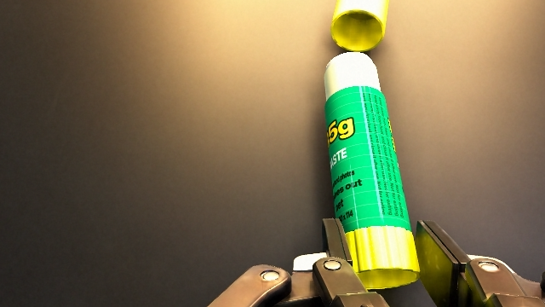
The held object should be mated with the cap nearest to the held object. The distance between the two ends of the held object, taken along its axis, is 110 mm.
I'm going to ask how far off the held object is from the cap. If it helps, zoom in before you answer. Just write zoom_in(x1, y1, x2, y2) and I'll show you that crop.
zoom_in(210, 0, 500, 290)
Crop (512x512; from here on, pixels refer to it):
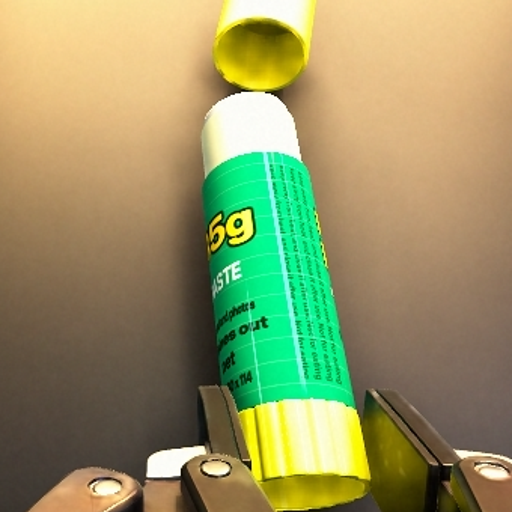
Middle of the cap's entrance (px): [259, 56]
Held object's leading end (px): [245, 120]
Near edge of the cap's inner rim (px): [266, 20]
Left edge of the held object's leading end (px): [203, 121]
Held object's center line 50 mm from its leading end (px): [266, 262]
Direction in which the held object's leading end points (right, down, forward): [-0.01, -0.85, 0.53]
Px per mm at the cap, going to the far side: 2.5
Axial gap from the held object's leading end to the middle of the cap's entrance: 29.4 mm
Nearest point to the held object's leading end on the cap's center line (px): [246, 123]
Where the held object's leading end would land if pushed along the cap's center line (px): [258, 54]
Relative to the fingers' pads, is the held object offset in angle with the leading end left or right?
Left
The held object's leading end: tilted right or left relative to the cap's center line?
Left
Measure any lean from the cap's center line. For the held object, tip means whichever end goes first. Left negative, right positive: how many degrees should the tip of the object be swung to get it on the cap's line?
15°
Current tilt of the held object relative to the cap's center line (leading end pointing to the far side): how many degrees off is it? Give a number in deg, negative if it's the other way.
-1
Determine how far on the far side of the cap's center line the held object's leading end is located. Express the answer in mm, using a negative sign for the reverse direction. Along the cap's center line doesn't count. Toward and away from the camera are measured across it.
-0.9
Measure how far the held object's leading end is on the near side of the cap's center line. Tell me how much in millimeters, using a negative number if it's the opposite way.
0.9
